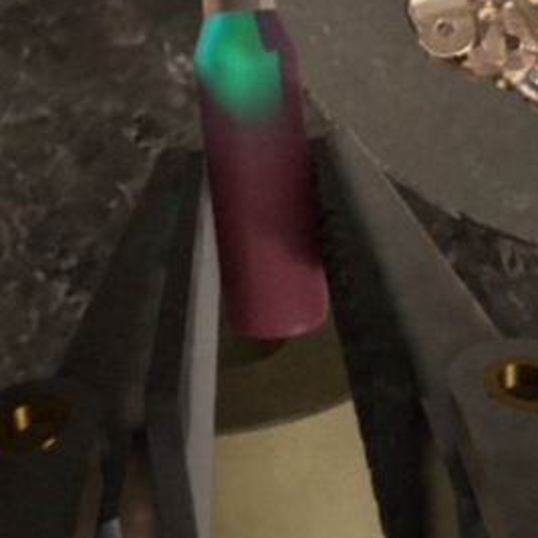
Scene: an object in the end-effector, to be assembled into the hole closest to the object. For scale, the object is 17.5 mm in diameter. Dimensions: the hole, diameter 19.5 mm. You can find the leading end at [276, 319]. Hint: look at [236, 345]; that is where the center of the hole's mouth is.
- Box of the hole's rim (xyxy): [187, 326, 286, 367]
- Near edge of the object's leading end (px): [281, 338]
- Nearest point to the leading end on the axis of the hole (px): [226, 285]
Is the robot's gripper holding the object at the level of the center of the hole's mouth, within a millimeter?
No
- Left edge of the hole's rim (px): [187, 354]
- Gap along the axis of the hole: 11.9 mm
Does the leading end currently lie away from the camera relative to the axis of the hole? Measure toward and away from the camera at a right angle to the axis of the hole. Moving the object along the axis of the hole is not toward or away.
No
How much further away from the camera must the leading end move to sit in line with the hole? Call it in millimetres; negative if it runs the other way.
23.2
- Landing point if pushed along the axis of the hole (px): [289, 391]
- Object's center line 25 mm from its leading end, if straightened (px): [250, 169]
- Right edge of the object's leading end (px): [328, 313]
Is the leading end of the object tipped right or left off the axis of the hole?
Left
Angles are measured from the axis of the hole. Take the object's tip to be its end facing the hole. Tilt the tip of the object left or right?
Right
